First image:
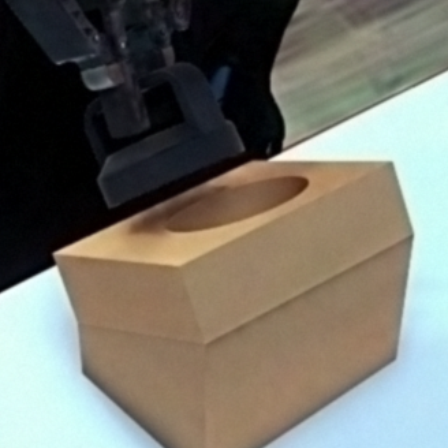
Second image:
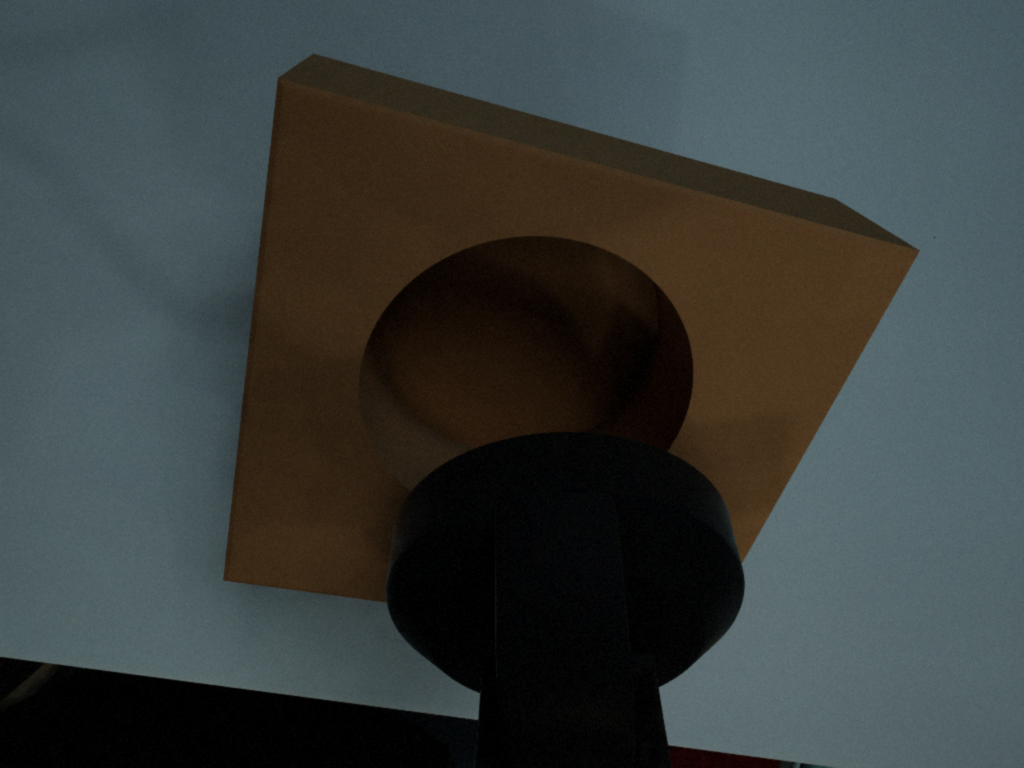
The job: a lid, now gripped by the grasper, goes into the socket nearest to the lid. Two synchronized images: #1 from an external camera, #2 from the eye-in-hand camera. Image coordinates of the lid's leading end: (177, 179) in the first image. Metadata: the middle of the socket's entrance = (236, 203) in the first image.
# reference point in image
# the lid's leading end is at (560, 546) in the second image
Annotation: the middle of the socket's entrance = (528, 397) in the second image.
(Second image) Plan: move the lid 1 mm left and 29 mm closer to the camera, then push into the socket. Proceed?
Not yet. Tilt the lid's back end 6° right and 11° closer to the camera, pivoting on its leading end. Then make that move, and guide it straight in.
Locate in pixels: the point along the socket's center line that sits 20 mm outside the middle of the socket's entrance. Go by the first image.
(224, 166)
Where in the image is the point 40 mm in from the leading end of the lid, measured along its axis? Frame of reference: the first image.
(145, 106)
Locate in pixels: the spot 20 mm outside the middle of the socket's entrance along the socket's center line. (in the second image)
(537, 448)
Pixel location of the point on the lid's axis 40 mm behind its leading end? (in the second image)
(570, 726)
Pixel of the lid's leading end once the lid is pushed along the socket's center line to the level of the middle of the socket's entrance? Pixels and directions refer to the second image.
(550, 495)
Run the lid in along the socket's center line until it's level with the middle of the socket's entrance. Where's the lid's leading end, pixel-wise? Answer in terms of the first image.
(188, 212)
